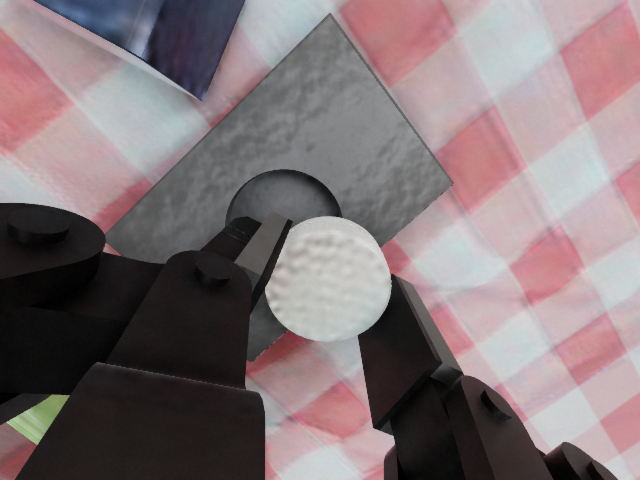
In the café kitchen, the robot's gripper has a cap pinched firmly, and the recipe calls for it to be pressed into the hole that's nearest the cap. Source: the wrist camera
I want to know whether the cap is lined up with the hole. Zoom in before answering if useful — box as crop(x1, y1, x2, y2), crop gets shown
crop(150, 70, 450, 370)
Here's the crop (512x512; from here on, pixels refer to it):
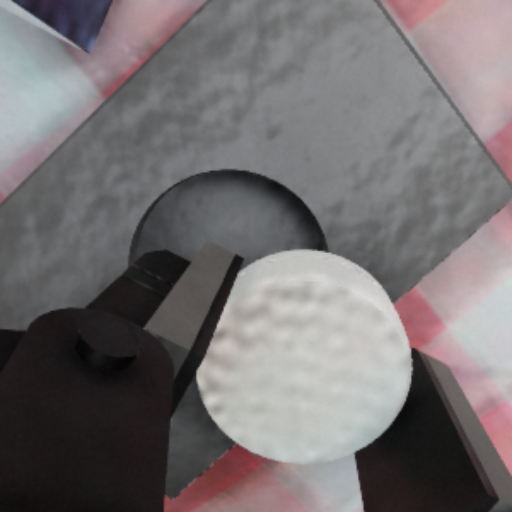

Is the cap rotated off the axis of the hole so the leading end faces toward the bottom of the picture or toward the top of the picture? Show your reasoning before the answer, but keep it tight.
Leading end at (302, 341)
10 mm back along its center line: (303, 368)
If it were straight, that would be at (310, 361)
The difference has a component of 6.9 px toward the bottom of the picture
At about 5.62 px/mm, that's 6.9 / 5.62 = 1.2 mm
Its back end leans asin(1.2 / 10) = 7° that way, so its leading end points toward the top of the picture
=> Up

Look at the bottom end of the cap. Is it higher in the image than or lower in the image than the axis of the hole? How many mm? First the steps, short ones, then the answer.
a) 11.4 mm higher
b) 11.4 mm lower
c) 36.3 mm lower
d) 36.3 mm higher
Leading end at (302, 341), hole at (231, 272)
Gap along the axis ≈ 10.3 mm
Pushed straight in, it lands at (296, 325)
Its miss has a component of 54.2 px toward the bottom of the picture
Scale that way ≈ 4.76 px/mm
Offset = 54.2 / 4.76 = 11.4 mm
=> b

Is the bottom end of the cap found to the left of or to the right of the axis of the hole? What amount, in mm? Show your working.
Leading end at (302, 341), hole at (231, 272)
Gap along the axis ≈ 10.3 mm
Pushed straight in, it lands at (296, 325)
Its miss has a component of 63.8 px to the right
Scale that way ≈ 4.91 px/mm
Offset = 63.8 / 4.91 = 13.0 mm
=> Right, 13.0 mm

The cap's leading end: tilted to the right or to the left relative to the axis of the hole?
Right

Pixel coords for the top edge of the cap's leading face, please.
(303, 249)

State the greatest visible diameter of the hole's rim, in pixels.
202 px

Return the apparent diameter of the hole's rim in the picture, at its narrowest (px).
196 px

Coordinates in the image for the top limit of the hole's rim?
(228, 169)

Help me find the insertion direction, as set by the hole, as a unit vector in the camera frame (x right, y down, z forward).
[-0.11, -0.23, 0.97]

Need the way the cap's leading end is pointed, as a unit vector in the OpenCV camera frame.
[0.01, -0.34, 0.94]

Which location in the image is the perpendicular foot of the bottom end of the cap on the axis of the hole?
(230, 283)
